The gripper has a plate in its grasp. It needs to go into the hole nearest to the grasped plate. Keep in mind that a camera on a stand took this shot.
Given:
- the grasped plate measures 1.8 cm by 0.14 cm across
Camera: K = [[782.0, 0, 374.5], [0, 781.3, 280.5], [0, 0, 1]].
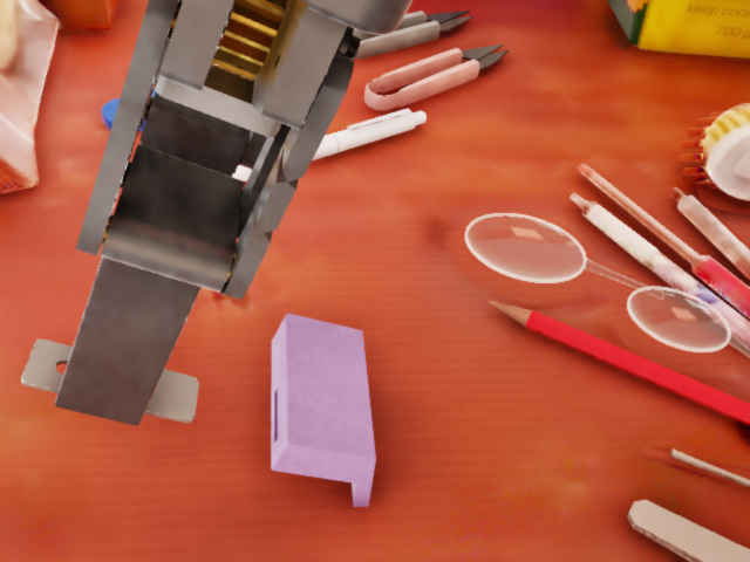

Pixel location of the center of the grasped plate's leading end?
(196, 400)

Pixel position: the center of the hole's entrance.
(275, 414)

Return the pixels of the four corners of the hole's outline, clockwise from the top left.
(277, 387), (277, 438), (274, 443), (274, 392)

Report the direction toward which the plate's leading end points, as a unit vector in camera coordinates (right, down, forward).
[0.91, 0.28, 0.32]

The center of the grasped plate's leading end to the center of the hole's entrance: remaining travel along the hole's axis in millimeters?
26 mm

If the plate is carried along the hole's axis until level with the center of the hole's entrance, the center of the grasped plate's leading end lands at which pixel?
(278, 415)

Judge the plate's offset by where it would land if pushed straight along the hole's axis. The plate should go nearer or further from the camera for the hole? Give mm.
Further, 3 mm.

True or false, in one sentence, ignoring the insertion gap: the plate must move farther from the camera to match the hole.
True, it must move farther from the camera.

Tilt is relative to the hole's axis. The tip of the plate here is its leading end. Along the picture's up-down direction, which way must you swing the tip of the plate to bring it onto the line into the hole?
Upward

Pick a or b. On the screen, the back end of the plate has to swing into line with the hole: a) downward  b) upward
a

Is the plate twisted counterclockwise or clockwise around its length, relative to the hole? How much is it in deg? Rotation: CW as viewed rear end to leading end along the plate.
6° counterclockwise

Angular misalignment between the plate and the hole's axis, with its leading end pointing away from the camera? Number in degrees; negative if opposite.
-2

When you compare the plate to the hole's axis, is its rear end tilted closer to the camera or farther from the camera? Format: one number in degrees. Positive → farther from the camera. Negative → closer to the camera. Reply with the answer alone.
2
